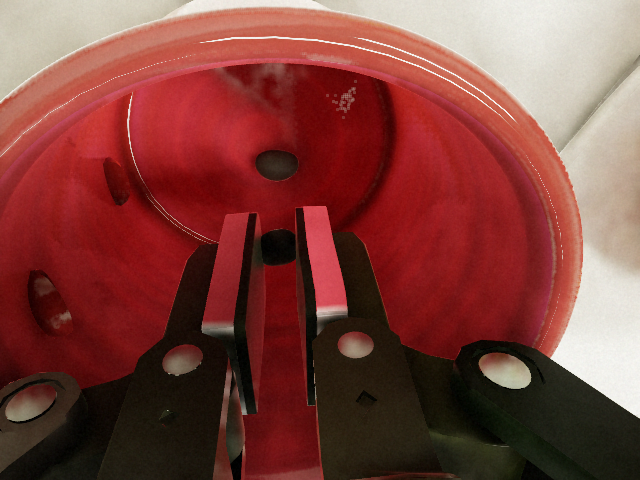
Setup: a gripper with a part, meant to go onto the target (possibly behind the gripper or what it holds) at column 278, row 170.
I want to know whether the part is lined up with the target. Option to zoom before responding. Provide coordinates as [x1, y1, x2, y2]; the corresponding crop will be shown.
[210, 140, 370, 300]
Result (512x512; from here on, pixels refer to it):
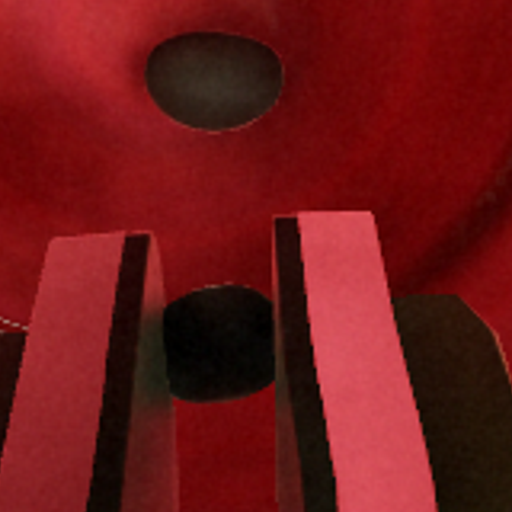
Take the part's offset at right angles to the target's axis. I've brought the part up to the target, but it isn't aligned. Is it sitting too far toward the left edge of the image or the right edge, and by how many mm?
The left edge, 2.6 mm
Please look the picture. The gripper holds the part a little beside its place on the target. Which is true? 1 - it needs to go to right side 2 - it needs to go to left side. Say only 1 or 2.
1
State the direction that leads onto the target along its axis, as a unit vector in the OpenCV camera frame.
[-0.14, -0.55, 0.82]
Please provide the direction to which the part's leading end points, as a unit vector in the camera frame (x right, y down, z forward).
[-0.14, -0.67, 0.73]
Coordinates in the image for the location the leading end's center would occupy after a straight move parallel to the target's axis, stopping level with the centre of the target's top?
(193, 124)
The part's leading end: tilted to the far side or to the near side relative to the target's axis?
Near side
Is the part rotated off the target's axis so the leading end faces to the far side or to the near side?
Near side
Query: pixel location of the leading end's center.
(217, 325)
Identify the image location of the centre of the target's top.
(219, 98)
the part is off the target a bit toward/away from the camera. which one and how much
away, 2.1 mm
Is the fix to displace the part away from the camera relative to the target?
No
